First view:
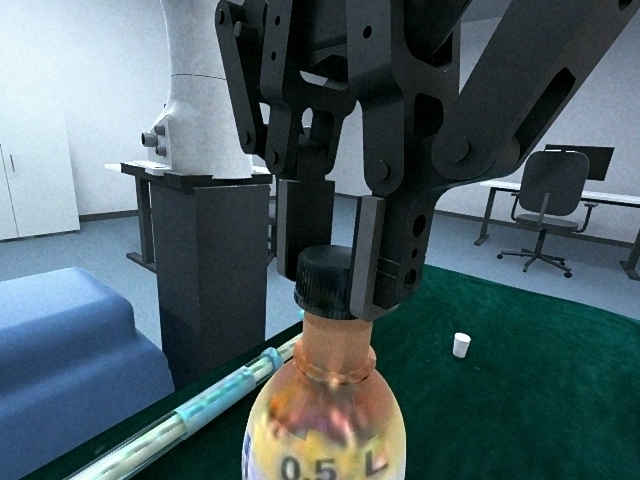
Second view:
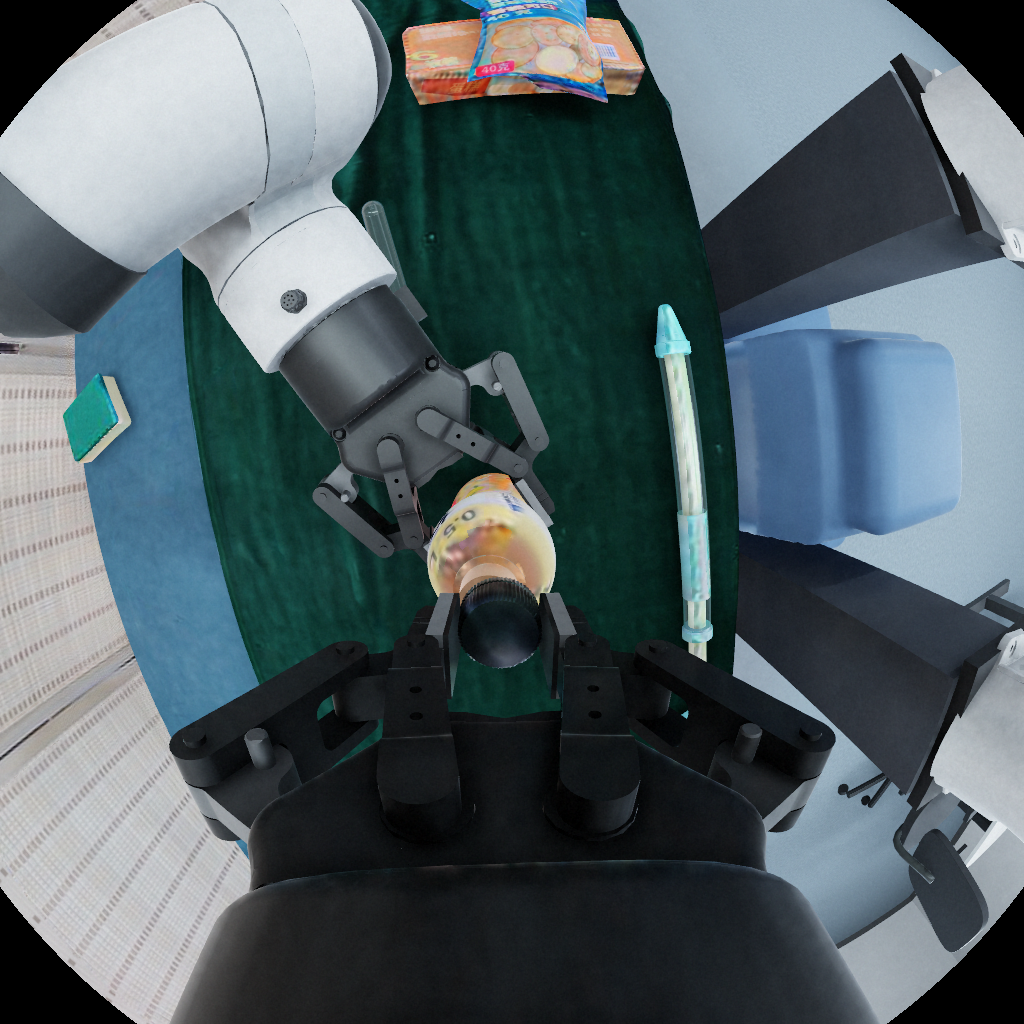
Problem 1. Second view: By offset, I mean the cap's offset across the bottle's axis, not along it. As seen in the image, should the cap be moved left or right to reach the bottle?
Left
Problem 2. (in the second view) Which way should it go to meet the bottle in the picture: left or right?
Left
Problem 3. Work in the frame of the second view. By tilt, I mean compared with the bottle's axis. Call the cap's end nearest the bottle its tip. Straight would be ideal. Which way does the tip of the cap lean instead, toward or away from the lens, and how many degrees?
Toward the lens, 2°
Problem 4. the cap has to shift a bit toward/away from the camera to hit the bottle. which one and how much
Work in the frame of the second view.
toward, 2 mm
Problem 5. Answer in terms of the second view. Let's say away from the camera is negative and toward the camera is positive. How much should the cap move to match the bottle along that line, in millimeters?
+2 mm
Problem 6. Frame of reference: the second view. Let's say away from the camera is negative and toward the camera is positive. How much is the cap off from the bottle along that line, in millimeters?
-2 mm
